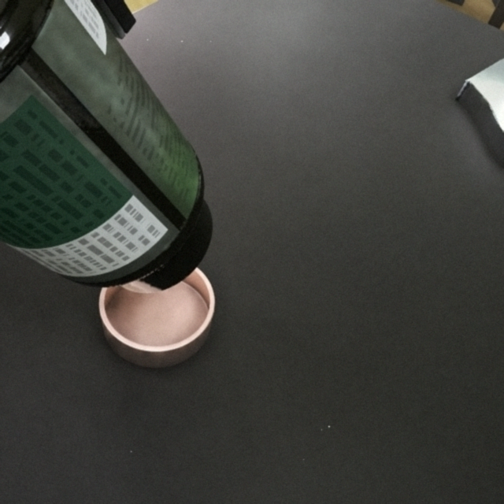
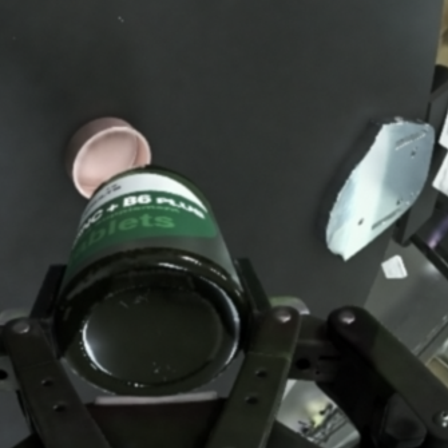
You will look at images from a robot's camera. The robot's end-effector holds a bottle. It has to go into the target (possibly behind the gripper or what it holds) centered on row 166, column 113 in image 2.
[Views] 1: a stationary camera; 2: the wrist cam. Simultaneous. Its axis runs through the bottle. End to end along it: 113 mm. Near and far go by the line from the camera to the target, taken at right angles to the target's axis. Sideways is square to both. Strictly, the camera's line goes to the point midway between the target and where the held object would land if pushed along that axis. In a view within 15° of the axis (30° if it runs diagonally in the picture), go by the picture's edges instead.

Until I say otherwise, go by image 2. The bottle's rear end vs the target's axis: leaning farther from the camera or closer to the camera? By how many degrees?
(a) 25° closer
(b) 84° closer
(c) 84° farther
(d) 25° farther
a

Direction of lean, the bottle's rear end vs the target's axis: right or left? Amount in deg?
left, 14°

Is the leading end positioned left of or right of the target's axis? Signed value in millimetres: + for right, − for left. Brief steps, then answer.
Leading end at (146,205), target at (113,166)
Gap along the axis ≈ 47.3 mm
Pushed straight in, it lands at (112,166)
Its miss has a component of 0.5 px left
Scale that way ≈ 1.59 px/mm
Offset = 0.5 / 1.59 = 0.3 mm
=> -0.3
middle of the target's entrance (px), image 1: (158,299)
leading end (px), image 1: (156,236)
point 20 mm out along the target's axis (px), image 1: (158,275)
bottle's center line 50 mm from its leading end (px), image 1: (84,169)
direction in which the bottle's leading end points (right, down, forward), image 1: [0.30, 0.40, 0.87]
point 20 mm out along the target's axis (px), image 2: (126,181)
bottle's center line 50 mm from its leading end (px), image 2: (148,248)
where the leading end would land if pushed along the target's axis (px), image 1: (156,300)

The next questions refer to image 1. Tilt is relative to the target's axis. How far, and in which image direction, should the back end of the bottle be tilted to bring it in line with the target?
27° to the right
